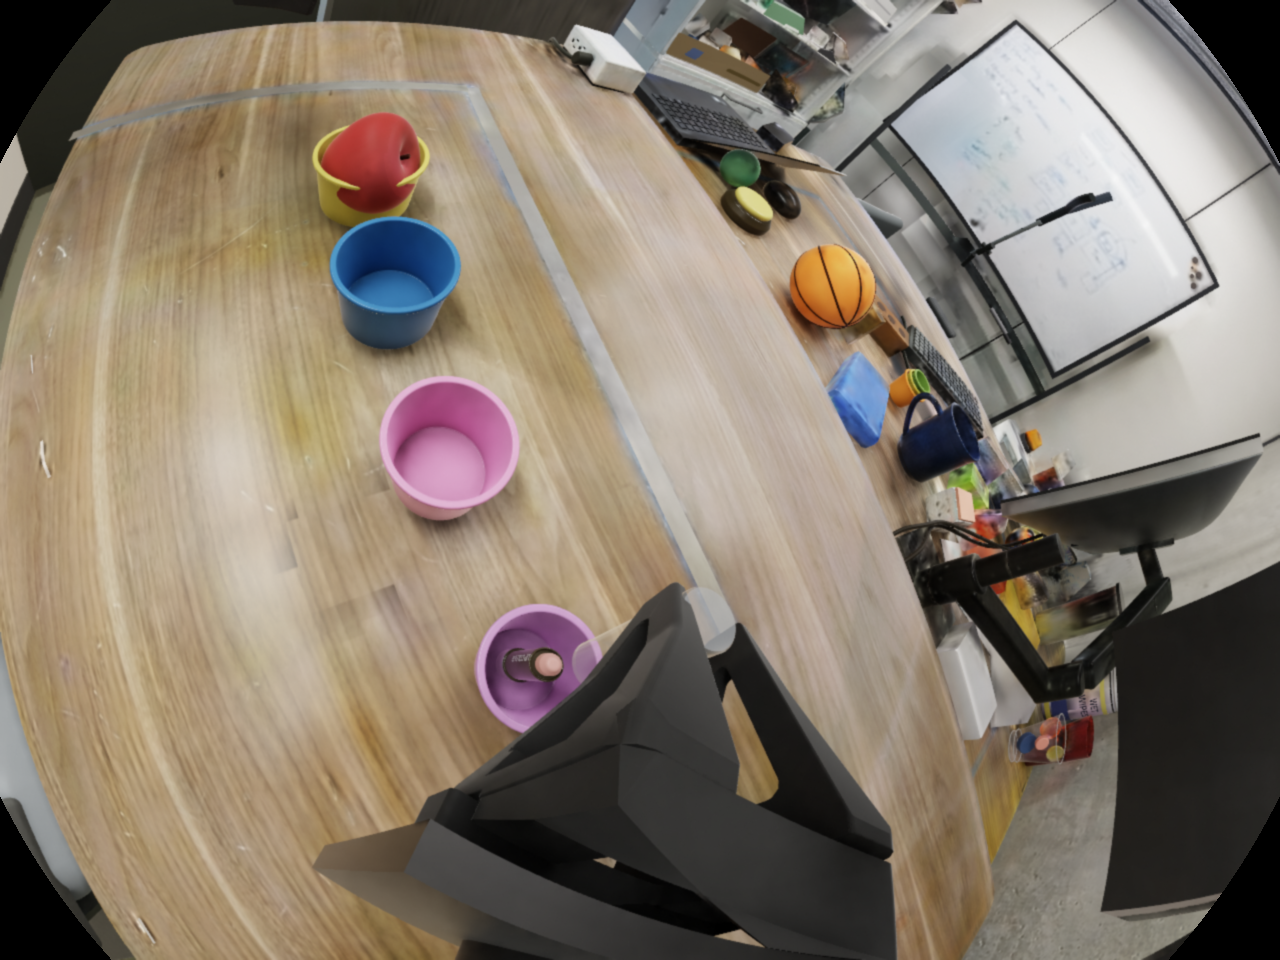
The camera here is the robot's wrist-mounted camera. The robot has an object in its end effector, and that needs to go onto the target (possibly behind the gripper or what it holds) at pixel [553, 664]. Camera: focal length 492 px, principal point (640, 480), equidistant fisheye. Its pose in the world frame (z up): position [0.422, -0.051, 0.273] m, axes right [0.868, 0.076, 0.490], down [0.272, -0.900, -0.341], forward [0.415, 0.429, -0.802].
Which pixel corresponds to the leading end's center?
(597, 666)
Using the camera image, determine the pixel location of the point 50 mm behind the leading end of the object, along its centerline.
(690, 629)
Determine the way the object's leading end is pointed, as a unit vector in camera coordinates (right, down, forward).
[-0.57, 0.48, 0.66]
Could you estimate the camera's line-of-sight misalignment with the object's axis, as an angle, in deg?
33°
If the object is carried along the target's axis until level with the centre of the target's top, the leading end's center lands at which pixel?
(561, 667)
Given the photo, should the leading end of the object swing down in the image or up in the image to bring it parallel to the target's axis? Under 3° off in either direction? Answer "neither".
up
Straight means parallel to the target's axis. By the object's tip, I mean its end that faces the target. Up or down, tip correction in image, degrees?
Up 10°
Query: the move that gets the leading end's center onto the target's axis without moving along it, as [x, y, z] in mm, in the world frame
[-3.4, 0.8, 0.0]
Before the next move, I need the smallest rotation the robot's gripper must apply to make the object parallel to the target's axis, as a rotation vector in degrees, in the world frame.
[11, -5, 0]
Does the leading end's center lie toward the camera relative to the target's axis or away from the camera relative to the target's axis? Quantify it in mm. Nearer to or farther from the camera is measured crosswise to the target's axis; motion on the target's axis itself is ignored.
away, 3.3 mm
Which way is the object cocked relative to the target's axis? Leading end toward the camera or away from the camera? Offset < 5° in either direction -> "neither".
toward
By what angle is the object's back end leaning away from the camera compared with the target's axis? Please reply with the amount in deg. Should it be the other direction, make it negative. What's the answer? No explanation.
7
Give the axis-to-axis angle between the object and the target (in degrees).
13°
